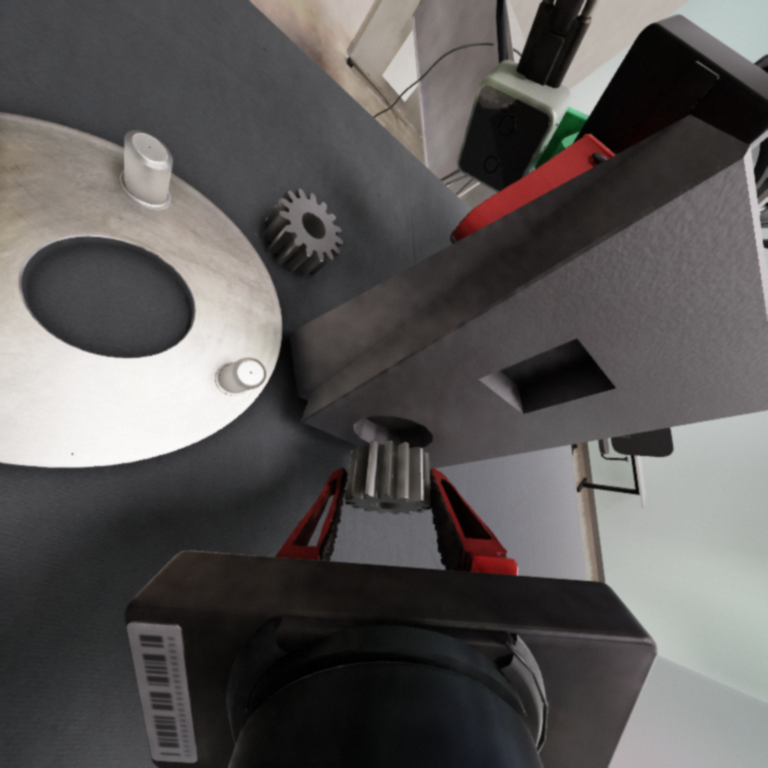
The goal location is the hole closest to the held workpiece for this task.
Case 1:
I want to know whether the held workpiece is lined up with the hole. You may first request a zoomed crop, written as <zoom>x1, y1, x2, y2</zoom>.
<zoom>320, 370, 460, 510</zoom>
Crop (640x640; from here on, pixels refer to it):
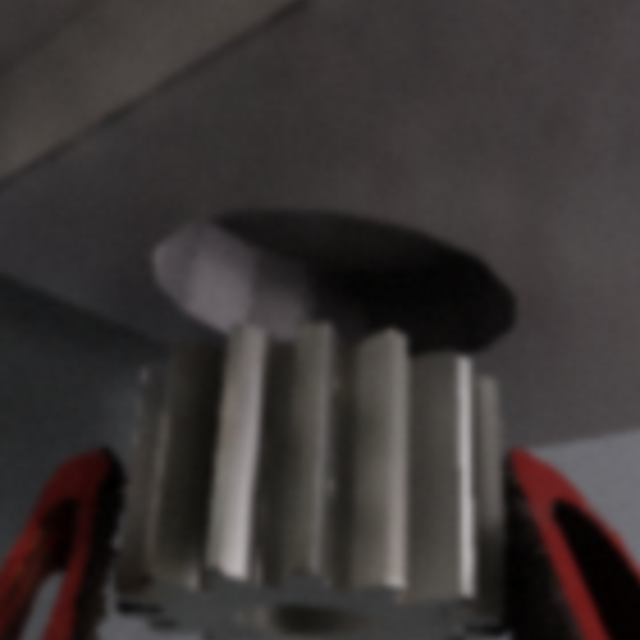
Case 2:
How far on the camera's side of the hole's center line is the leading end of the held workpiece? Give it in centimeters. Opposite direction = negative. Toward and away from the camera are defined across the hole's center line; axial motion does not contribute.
-0.74
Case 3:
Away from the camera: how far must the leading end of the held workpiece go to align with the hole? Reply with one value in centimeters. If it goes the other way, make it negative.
-0.74
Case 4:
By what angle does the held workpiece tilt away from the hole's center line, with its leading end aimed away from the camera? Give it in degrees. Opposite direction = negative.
2
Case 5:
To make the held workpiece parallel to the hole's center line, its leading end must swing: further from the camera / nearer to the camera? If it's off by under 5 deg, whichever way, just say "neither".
neither
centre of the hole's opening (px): (332, 296)
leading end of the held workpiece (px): (320, 393)
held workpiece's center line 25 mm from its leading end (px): (308, 619)
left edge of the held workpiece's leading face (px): (142, 380)
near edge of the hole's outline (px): (343, 213)
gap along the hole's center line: 0.93 cm
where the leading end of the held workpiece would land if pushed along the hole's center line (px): (330, 320)
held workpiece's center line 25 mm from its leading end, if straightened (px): (289, 618)
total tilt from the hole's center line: 5 deg
